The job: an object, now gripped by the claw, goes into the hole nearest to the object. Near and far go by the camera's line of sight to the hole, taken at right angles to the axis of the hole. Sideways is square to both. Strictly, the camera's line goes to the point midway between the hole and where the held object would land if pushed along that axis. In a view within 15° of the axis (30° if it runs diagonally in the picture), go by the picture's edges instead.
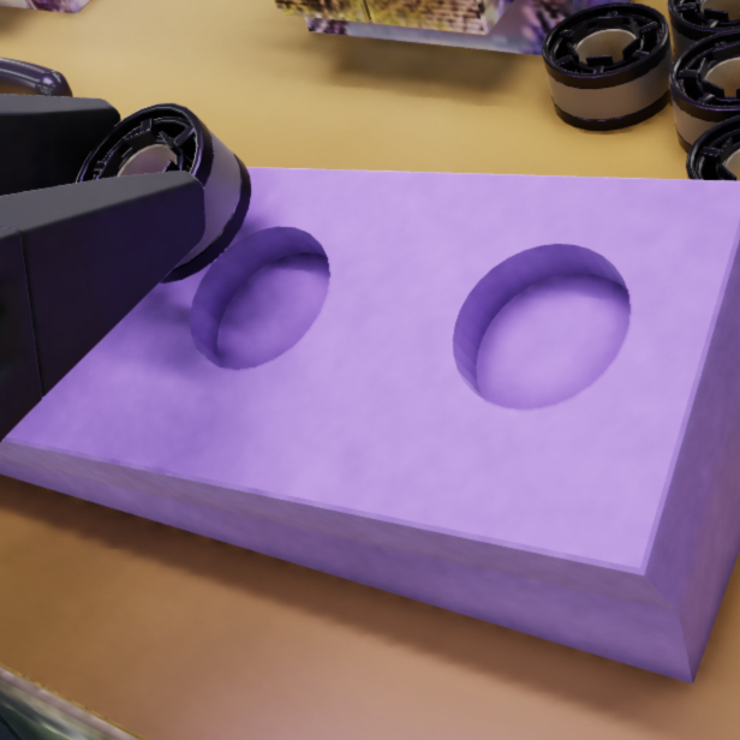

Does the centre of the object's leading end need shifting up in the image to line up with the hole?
no
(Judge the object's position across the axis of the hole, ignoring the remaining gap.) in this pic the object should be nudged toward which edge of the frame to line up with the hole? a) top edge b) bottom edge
b
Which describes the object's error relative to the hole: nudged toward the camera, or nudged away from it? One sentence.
It's nudged away from the camera.
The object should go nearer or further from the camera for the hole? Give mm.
Nearer, 13.8 mm.
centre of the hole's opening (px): [258, 296]
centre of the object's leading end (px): [186, 215]
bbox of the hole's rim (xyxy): [189, 226, 330, 369]
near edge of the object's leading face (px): [224, 250]
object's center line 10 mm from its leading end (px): [150, 182]
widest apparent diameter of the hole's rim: 164 px
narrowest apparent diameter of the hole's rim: 115 px
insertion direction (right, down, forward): [0.50, 0.46, 0.73]
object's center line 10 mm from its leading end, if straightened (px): [151, 182]
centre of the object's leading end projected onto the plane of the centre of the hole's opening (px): [223, 250]
